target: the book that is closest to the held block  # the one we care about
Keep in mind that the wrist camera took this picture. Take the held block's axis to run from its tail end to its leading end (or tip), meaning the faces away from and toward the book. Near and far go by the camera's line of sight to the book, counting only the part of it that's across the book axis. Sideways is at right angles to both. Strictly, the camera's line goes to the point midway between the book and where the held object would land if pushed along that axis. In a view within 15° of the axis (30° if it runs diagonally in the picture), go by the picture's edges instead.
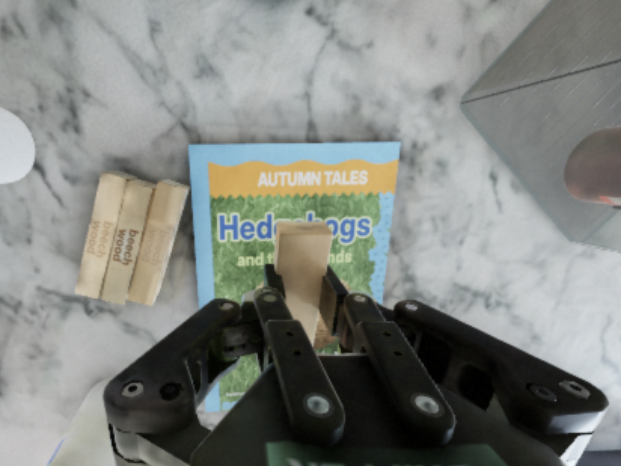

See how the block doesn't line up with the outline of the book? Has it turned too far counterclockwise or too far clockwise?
clockwise
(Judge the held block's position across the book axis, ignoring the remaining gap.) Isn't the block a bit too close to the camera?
Yes
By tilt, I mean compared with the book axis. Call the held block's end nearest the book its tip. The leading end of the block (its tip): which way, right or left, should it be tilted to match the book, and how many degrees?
Left, 10°
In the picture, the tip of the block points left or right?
right
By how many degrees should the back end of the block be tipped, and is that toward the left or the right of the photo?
10°, toward the right.
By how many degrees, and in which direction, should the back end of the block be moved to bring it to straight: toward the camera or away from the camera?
9°, toward the camera
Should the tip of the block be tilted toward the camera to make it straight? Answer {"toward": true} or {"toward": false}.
{"toward": false}
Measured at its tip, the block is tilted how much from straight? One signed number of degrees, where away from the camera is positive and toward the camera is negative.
-9°
